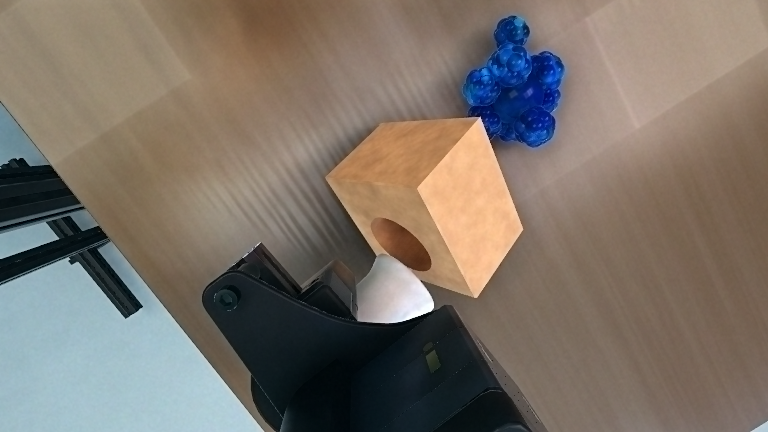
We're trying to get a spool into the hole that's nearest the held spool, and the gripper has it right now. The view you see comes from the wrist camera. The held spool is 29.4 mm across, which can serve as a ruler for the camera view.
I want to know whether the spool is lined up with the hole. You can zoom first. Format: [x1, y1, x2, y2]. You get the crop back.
[360, 200, 530, 370]
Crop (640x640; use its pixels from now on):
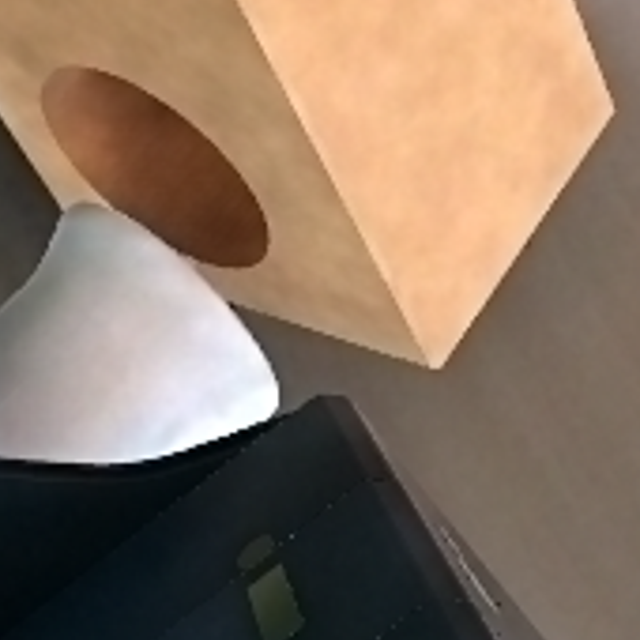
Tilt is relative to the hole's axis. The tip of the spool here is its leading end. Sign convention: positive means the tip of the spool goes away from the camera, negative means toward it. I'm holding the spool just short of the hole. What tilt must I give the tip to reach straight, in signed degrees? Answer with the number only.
4
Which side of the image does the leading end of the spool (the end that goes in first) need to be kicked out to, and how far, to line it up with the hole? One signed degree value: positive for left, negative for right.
6°
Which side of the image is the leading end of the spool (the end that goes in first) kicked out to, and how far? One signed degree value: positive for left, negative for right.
-6°
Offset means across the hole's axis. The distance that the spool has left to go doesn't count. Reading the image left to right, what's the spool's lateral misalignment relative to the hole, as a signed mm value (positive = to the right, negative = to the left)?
+11 mm
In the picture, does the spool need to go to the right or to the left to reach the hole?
It needs to go to the left.
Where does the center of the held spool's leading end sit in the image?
(171, 306)
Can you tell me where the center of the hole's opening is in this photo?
(150, 170)
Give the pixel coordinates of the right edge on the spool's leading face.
(274, 409)
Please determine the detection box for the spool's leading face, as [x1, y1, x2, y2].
[69, 198, 280, 411]
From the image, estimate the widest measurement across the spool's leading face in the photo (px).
289
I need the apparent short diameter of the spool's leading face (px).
80
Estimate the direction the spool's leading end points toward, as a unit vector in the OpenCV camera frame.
[0.69, -0.63, 0.35]
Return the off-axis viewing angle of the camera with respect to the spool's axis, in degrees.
74
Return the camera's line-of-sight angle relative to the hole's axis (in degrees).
66
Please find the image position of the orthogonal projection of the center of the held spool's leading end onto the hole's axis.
(92, 239)
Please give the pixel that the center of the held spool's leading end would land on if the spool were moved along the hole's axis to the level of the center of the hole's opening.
(228, 234)
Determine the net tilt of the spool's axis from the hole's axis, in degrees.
7
